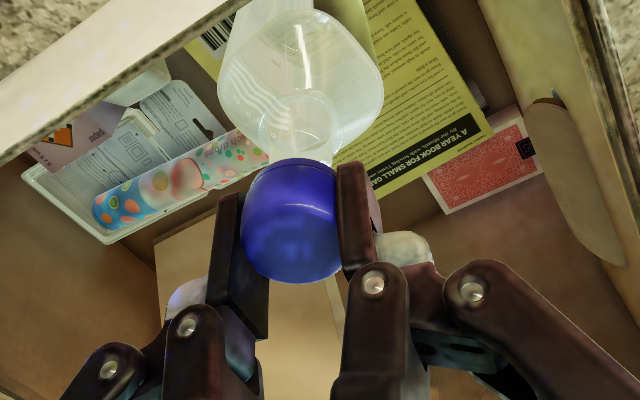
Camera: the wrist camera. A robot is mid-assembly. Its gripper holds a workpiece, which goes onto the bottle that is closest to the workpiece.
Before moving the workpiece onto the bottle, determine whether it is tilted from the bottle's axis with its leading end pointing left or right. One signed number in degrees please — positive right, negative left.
1

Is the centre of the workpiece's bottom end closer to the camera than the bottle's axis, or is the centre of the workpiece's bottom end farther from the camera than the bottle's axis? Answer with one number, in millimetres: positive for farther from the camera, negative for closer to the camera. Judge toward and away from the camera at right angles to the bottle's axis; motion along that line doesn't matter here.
-13.7

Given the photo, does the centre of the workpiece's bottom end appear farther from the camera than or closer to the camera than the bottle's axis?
closer

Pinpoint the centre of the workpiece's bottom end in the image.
(299, 196)

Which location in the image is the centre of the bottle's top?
(300, 162)

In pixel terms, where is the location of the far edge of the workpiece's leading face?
(298, 233)

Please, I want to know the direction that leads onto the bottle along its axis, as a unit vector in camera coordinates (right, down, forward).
[-0.02, -0.64, 0.77]

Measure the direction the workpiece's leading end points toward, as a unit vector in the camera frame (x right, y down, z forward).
[0.00, -0.63, 0.78]

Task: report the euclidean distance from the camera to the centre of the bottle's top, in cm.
18.5 cm

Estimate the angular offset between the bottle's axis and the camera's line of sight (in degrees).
36°

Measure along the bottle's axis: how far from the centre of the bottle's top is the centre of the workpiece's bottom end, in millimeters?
36.2 mm

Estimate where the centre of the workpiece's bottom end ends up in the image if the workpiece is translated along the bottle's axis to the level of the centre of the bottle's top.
(300, 129)

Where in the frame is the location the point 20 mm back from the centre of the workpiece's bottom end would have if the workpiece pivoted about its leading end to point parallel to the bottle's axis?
(298, 246)
